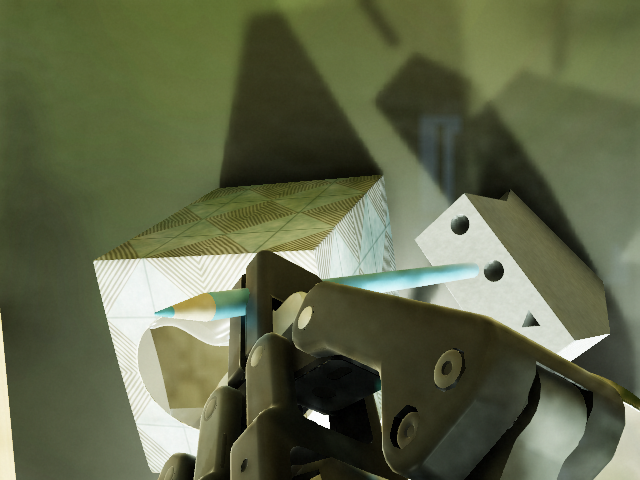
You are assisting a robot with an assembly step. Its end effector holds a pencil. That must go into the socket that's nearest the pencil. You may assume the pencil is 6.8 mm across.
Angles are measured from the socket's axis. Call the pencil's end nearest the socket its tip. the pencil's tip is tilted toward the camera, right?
no

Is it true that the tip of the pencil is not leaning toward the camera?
Yes

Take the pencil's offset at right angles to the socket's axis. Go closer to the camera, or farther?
Closer.

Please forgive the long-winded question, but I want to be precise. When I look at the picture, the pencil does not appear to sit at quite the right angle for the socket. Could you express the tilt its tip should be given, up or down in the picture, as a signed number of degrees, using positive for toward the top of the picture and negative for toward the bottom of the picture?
-4°

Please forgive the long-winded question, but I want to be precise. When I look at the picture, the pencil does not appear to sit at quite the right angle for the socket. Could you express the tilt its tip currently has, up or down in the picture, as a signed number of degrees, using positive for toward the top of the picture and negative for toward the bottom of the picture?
+4°
